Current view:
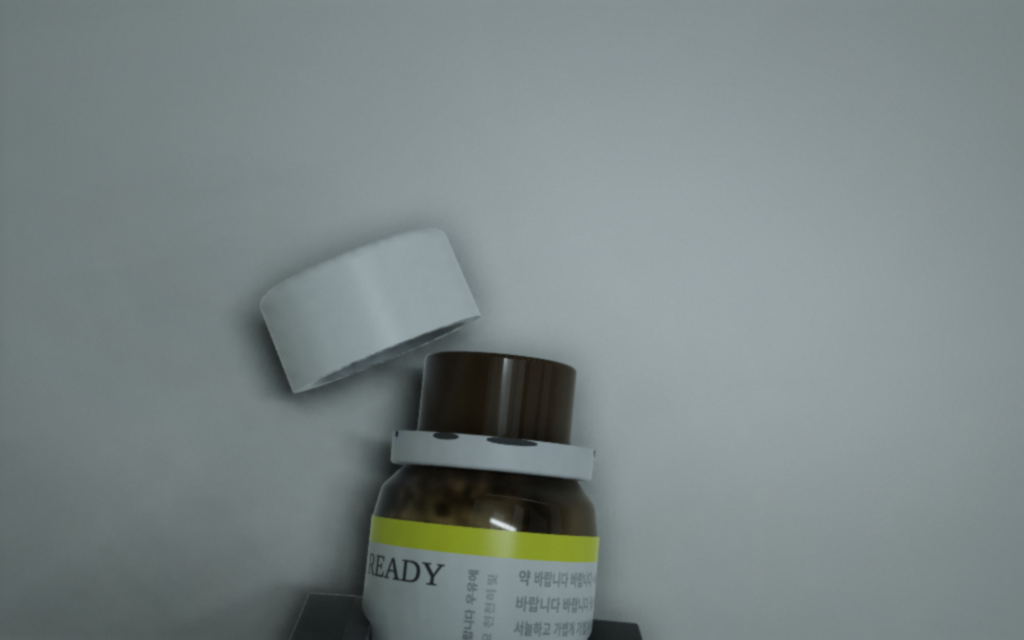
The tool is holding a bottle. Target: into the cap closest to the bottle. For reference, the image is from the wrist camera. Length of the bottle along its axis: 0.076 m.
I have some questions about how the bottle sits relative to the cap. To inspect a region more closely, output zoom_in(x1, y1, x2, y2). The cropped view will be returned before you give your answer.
zoom_in(220, 100, 760, 640)
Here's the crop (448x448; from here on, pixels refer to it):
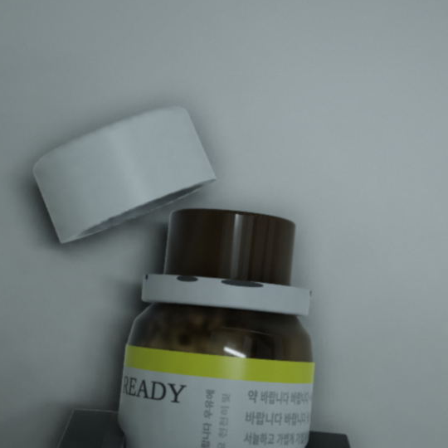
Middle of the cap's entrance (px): (139, 211)
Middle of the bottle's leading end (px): (233, 217)
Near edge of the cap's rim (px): (134, 208)
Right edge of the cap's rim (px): (203, 184)
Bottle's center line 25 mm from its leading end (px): (214, 413)
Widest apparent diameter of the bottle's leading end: 126 px
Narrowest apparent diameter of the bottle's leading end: 14 px
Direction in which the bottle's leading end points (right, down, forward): [0.09, -0.98, 0.15]
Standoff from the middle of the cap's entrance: 5 mm
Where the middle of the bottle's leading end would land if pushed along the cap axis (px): (217, 179)
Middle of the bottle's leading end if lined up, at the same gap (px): (155, 249)
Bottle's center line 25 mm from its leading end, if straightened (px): (307, 396)

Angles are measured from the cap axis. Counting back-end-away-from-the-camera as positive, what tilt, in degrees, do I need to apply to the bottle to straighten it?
5 degrees

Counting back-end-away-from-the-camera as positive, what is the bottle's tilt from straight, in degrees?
-5 degrees

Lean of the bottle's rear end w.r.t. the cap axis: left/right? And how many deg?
Left, 28°

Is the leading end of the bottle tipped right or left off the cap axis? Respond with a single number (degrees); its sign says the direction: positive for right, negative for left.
28
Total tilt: 28°
